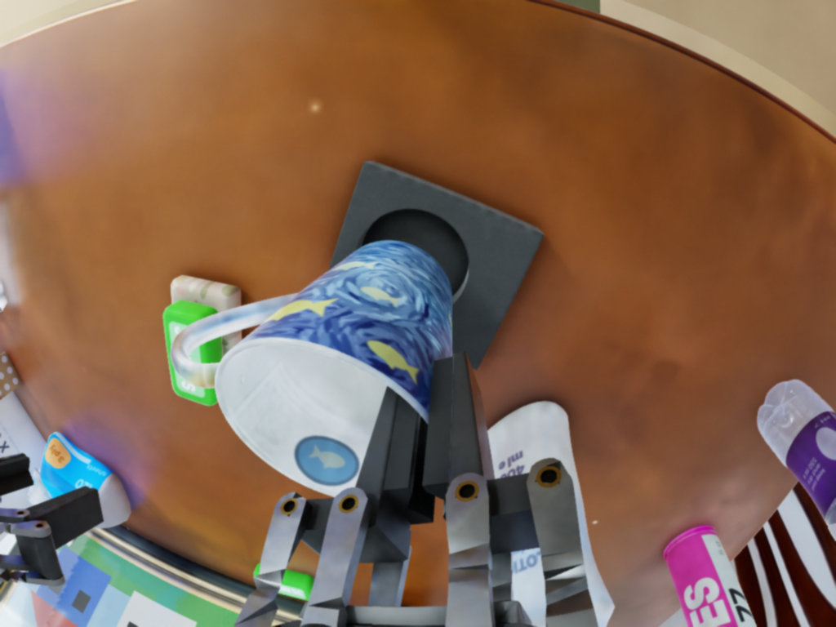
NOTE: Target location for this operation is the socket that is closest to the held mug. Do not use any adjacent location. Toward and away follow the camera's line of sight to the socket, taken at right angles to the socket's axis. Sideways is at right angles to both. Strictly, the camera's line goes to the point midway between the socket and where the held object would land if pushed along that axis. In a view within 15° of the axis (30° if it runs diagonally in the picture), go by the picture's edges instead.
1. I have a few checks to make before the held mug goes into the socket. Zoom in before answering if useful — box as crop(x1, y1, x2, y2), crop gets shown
crop(230, 70, 650, 490)
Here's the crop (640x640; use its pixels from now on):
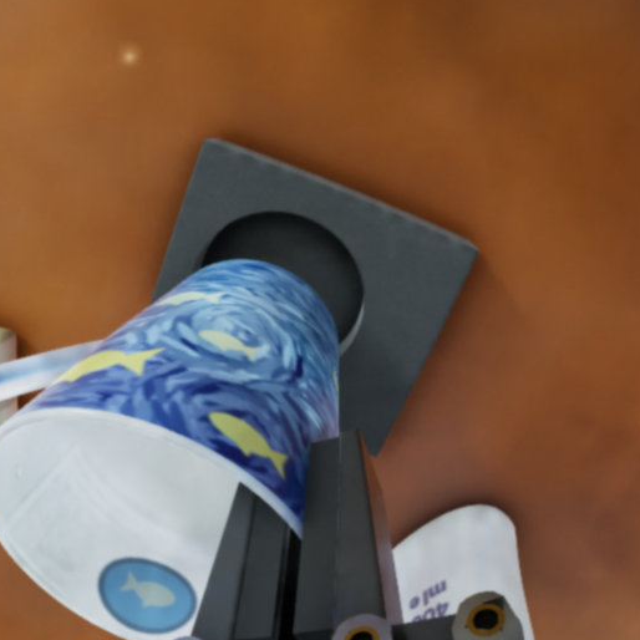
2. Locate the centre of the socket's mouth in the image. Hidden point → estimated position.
[275, 299]
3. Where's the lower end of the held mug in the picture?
[254, 334]
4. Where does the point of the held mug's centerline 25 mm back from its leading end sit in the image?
[234, 372]
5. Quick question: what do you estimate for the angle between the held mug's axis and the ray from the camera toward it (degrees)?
35.9
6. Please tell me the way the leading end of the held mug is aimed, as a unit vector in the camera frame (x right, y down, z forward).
[0.23, -0.57, 0.79]
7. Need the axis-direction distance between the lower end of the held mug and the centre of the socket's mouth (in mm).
18.7
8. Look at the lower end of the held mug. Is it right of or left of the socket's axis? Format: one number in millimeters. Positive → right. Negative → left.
-1.1
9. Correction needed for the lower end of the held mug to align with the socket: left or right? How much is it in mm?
1.1 mm right
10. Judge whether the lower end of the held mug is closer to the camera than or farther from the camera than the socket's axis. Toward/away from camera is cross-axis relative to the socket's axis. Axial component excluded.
Farther
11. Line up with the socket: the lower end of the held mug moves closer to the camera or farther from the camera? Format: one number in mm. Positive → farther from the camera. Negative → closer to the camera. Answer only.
-10.3
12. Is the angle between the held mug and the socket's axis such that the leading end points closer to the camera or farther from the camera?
Closer
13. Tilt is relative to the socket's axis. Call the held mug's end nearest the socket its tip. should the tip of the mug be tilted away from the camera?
yes
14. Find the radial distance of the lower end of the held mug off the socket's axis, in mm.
10.3
